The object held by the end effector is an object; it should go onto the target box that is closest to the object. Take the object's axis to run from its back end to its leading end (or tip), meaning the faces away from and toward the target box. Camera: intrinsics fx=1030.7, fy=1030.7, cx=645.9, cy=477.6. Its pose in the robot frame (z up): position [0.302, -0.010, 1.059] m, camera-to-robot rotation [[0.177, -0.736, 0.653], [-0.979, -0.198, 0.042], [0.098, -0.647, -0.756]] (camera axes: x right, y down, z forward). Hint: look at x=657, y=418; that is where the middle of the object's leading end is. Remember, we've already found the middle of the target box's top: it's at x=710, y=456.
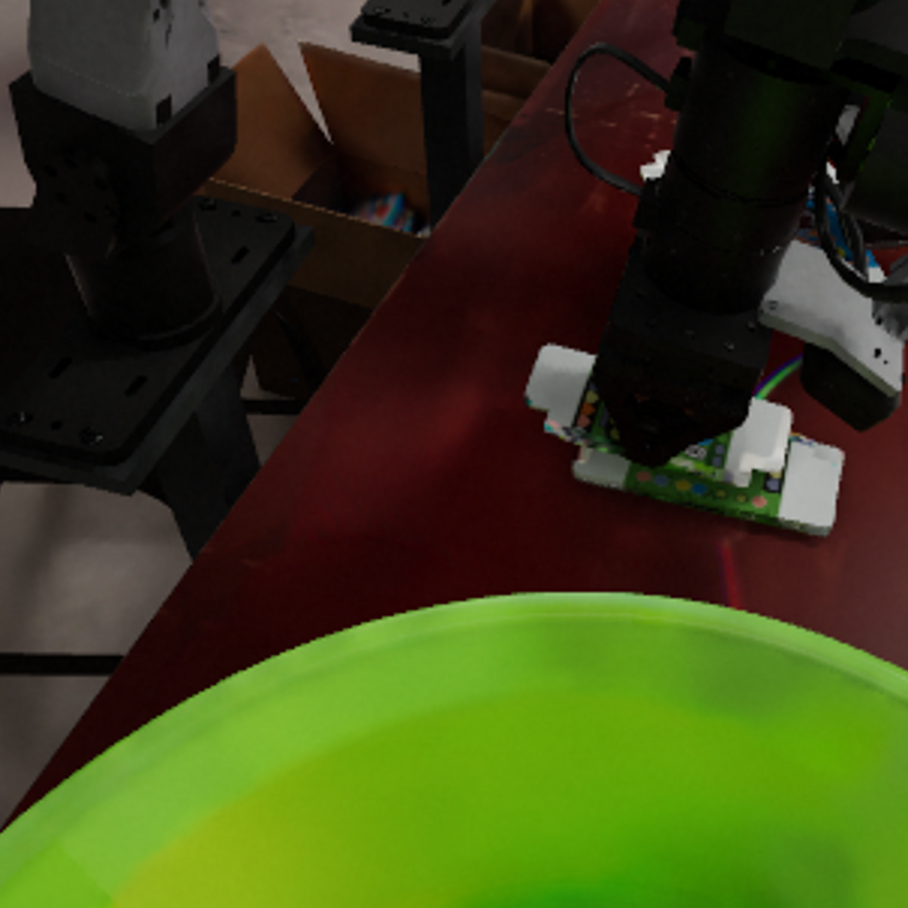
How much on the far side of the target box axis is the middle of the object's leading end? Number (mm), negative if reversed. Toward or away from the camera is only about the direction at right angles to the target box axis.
1

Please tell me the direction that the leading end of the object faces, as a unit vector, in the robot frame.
[0.01, 0.08, -1.00]

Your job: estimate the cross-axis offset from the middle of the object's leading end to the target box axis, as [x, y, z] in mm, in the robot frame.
[-0.8, -30.0, 0.0]

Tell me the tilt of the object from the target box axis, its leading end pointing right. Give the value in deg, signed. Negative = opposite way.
-4

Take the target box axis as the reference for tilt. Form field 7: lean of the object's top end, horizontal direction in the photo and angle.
Right, 4°

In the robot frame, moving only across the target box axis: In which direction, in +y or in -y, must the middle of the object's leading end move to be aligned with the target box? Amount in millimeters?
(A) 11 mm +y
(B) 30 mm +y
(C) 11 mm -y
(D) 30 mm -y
D

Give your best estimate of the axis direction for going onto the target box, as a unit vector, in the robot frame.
[0.00, 0.00, -1.00]

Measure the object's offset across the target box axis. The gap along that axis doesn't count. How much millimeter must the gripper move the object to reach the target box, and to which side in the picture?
30 mm to the right

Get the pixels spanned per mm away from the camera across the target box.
1.4

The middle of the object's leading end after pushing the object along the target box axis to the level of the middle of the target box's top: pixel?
x=653, y=443
